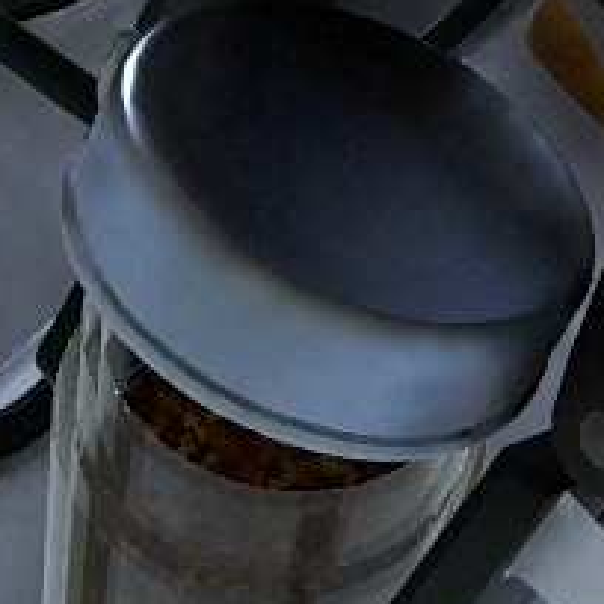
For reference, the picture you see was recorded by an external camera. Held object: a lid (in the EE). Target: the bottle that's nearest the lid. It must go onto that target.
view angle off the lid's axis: 52°
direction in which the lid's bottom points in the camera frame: [-0.41, 0.75, 0.52]
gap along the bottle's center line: 10 mm
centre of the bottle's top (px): [294, 320]

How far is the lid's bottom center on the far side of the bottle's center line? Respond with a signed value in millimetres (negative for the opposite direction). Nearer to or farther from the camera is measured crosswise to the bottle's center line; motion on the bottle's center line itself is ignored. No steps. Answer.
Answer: 0

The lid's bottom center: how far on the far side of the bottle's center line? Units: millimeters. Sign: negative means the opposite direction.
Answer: 0
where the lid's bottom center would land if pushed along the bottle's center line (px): [297, 324]
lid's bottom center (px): [310, 265]

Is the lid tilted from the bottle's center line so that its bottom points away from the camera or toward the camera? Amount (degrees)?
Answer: 16° toward

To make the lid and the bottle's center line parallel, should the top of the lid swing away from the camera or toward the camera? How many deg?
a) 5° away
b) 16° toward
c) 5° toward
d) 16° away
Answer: b

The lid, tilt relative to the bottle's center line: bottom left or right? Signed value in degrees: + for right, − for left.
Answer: -12
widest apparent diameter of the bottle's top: 421 px
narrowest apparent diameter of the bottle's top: 348 px
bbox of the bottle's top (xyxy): [81, 157, 497, 507]
